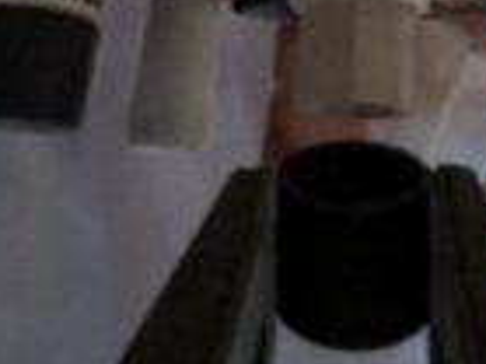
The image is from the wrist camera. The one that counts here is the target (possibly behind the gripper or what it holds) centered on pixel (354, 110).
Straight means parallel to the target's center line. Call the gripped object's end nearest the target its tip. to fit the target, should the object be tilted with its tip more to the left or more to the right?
right
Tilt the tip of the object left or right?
Right
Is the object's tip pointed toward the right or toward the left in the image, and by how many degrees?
Toward the left, 2°
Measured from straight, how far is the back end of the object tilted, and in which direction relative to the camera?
28°, away from the camera
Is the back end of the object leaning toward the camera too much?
No
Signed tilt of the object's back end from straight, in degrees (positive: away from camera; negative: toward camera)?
+28°
